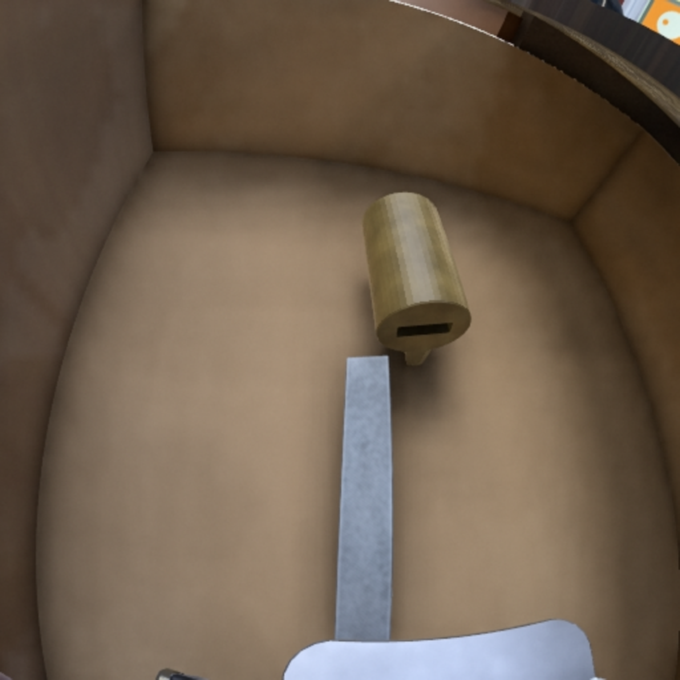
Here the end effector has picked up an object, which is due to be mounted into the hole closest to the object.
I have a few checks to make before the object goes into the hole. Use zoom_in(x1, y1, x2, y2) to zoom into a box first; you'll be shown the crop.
zoom_in(160, 210, 480, 530)
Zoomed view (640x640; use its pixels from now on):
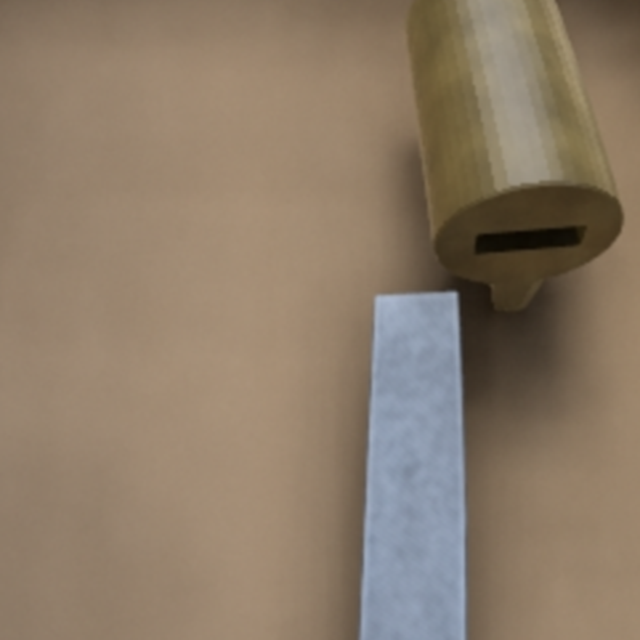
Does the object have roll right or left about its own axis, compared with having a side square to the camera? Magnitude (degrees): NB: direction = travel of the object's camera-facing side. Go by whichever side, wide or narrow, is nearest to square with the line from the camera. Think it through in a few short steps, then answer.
Across its leading end, its midline runs from (375, 297) to (458, 293)
Square to the camera, that would run from (374, 296) to (458, 295)
So it's rolled about 6° left
Answer: 6 deg left
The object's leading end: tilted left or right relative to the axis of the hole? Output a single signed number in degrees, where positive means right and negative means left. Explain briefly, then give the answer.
Leading end at (416, 295)
50 mm back along its center line: (414, 574)
If it were straight, that would be at (442, 573)
The difference has a component of 27.5 px left
At about 6.19 px/mm, that's 27.5 / 6.19 = 4.4 mm
Its rear end leans asin(4.4 / 50) = 5° that way, so its leading end points right
Answer: 5
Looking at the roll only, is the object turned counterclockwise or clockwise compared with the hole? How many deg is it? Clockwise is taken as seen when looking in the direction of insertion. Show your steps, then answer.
Across its leading end, its midline runs from (375, 297) to (458, 293)
Matched to the hole, that would run from (374, 296) to (458, 295)
So it's rolled about 6° counterclockwise
Answer: 6 deg counterclockwise
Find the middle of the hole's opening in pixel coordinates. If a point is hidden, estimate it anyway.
(530, 240)
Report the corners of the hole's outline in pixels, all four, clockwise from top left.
(476, 234), (588, 225), (580, 245), (473, 254)
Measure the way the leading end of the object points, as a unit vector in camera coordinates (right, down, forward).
[0.03, -0.88, 0.48]
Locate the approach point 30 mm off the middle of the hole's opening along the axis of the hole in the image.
(558, 394)
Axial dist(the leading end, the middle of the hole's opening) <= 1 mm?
No
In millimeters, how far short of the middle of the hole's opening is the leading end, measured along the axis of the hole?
7.3 mm
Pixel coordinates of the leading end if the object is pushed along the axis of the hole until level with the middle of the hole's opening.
(413, 260)
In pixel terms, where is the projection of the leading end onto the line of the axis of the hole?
(537, 275)
